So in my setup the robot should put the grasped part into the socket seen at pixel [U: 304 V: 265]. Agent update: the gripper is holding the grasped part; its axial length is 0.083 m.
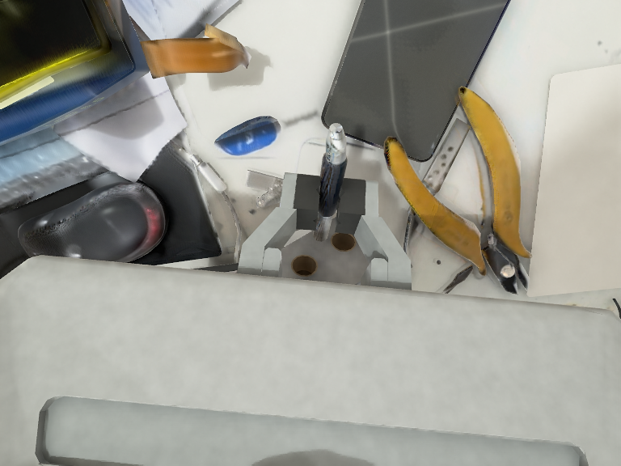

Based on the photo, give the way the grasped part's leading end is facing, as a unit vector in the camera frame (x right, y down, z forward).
[-0.03, 0.42, 0.91]
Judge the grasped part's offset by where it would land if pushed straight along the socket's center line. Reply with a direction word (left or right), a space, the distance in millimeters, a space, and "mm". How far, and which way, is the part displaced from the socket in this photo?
right 6.9 mm
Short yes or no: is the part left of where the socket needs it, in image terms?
No
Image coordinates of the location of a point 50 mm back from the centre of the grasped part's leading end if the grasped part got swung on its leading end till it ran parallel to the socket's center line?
(328, 169)
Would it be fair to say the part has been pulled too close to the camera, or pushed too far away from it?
pushed
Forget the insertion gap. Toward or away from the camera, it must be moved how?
Toward the camera
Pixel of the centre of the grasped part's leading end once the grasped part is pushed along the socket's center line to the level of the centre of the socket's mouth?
(318, 249)
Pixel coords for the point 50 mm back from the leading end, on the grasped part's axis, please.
(327, 184)
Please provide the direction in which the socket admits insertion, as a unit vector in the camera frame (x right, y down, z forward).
[-0.05, 0.55, 0.84]
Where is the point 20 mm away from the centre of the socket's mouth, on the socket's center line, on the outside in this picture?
(305, 246)
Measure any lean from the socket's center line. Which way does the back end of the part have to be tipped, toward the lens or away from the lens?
Away from the lens
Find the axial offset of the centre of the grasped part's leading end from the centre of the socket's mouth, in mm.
14.0 mm
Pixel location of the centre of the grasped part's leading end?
(320, 235)
